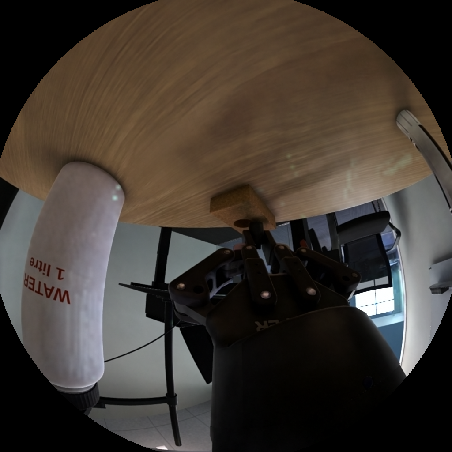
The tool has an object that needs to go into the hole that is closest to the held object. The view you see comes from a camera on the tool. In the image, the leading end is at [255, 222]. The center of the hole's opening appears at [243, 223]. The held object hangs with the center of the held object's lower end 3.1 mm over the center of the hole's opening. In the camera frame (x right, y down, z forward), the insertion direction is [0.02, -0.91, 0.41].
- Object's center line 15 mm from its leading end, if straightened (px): [256, 235]
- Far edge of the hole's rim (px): [244, 227]
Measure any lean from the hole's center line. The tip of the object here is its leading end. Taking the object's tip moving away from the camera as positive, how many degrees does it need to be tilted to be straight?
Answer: 14.4°
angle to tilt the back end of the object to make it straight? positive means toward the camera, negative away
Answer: +14.4°
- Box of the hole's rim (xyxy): [233, 219, 253, 227]
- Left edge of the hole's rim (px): [233, 224]
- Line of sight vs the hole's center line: 64.8°
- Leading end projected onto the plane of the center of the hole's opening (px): [255, 220]
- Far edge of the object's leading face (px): [255, 224]
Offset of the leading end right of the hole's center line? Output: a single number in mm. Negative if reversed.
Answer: 13.6
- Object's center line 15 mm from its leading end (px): [256, 236]
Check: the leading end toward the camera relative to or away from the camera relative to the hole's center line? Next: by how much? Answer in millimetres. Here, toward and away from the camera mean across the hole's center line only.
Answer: Can't tell exactly from this view: somewhere between 14.0 mm toward and 3.0 mm toward. I'd look again from closer, or from another side.
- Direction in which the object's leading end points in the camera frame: [0.01, -0.99, 0.17]
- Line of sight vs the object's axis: 79.2°
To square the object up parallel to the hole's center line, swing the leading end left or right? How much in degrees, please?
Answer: 1.6° left
